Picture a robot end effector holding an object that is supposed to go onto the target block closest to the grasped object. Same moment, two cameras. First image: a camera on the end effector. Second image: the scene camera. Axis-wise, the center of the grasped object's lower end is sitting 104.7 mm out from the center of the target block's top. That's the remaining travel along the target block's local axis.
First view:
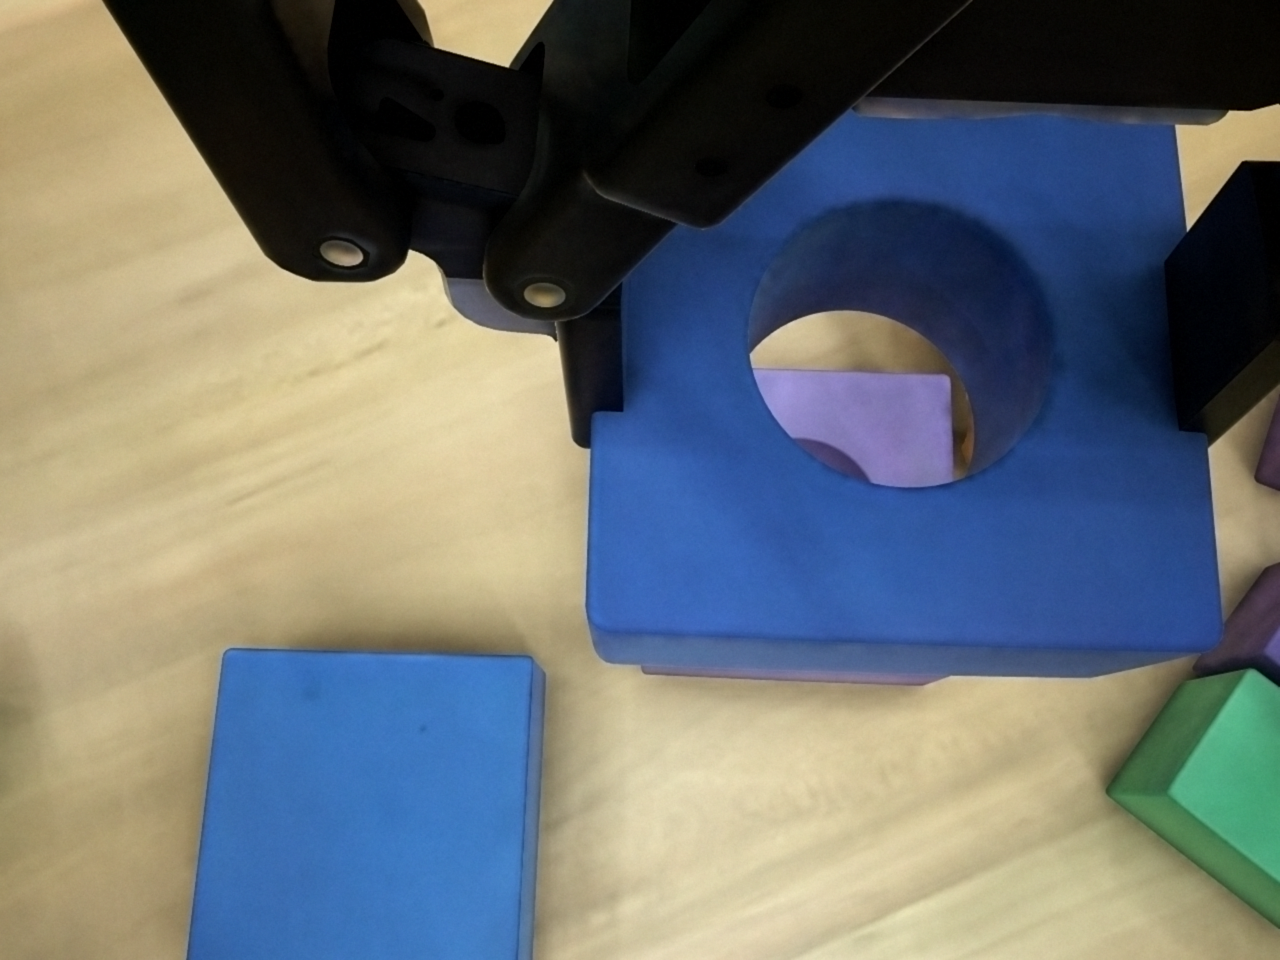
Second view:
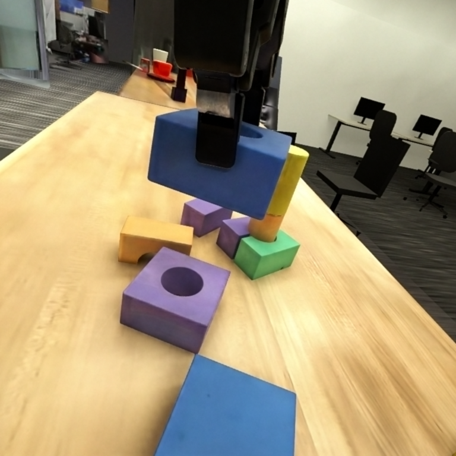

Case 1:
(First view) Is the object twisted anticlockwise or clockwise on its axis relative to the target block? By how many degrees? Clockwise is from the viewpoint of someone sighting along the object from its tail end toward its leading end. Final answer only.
0°

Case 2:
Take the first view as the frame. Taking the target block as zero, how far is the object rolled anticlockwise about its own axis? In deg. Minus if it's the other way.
0

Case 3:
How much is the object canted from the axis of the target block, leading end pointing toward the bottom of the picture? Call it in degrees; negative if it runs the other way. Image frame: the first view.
0

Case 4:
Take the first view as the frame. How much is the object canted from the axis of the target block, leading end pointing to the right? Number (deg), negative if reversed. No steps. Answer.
0

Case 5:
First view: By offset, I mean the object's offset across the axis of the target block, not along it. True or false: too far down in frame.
True

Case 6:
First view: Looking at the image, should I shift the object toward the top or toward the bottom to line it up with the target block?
Shift it toward the top of the image.

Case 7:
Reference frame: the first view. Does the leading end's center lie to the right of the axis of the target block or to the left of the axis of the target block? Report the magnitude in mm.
6.4 mm left
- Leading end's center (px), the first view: (846, 427)
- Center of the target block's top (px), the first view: (800, 513)
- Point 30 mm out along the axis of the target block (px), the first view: (817, 481)
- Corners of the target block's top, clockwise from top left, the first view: (647, 363), (952, 371), (963, 674), (637, 664)
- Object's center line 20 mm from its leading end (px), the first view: (870, 385)
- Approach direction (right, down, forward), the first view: [0.00, 0.26, 0.97]
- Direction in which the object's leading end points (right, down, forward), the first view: [0.00, 0.25, 0.97]
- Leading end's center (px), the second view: (219, 181)
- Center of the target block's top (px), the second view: (182, 280)
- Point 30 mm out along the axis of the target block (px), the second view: (188, 254)
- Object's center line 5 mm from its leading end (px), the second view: (221, 175)
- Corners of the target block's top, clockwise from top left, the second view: (163, 245), (231, 270), (208, 326), (121, 292)
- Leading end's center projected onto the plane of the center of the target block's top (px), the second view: (192, 288)
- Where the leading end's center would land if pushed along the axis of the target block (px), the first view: (775, 559)
